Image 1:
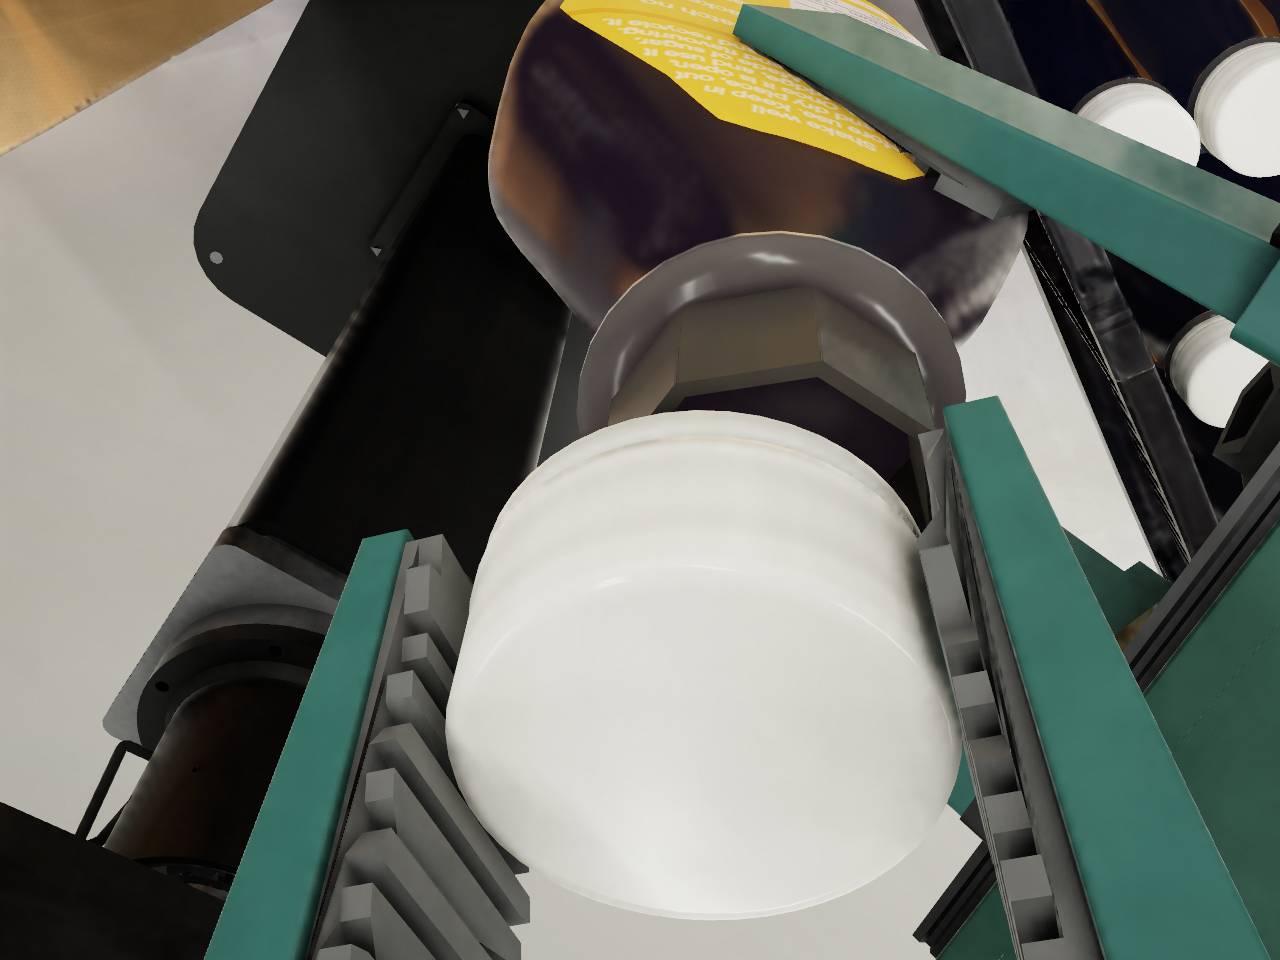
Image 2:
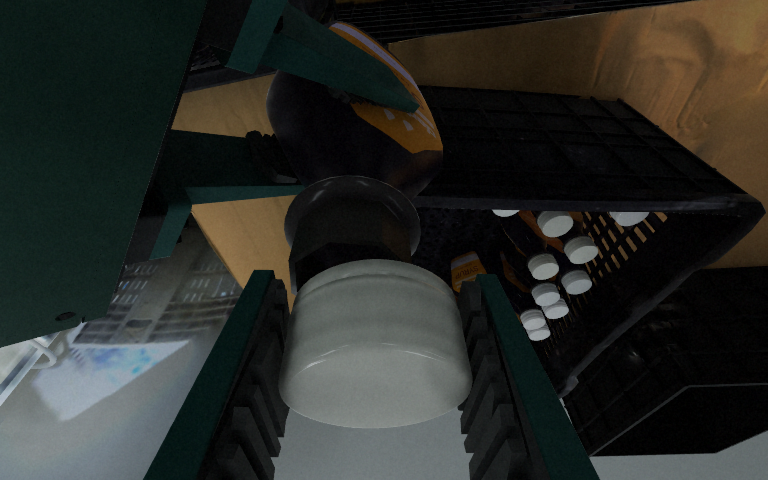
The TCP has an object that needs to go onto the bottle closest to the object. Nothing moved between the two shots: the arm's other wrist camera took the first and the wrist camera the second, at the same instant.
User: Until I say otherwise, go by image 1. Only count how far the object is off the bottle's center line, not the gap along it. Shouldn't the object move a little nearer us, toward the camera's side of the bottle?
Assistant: Yes

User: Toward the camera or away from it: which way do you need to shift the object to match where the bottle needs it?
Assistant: Toward

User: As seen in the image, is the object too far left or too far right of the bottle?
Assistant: Too far left

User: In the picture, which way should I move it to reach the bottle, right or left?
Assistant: right
